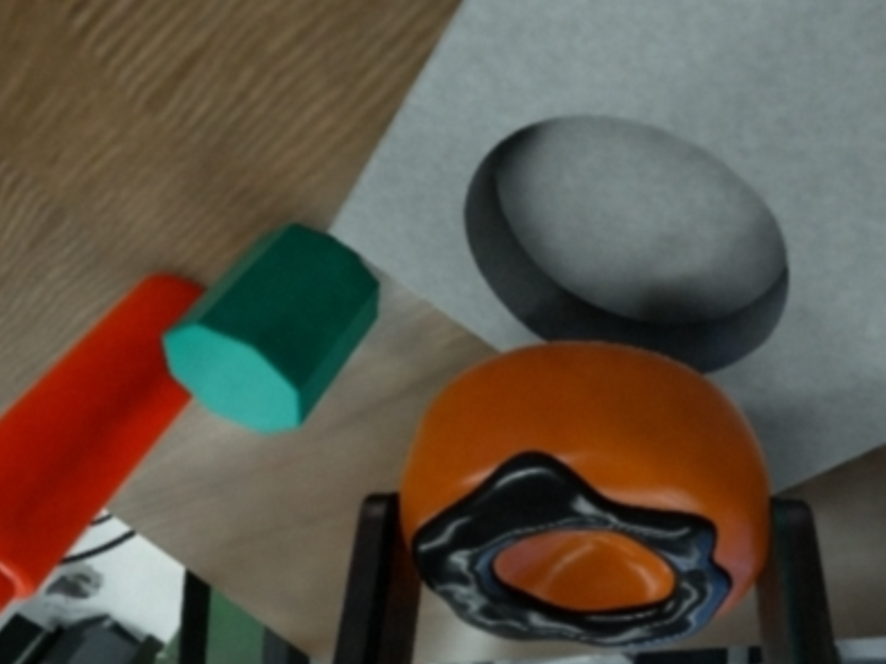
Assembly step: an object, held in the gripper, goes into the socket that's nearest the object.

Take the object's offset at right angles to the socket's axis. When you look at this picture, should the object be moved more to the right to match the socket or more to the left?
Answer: left
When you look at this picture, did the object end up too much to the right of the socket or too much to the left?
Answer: right
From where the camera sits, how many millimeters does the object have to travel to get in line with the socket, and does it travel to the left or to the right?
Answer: 5.9 mm, to the left
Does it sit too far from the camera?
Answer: Yes.
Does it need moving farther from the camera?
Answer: No.
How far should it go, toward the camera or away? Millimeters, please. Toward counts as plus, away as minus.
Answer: +20.9 mm
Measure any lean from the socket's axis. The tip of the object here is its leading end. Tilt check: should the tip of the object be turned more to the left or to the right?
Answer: right
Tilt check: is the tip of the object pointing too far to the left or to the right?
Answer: left
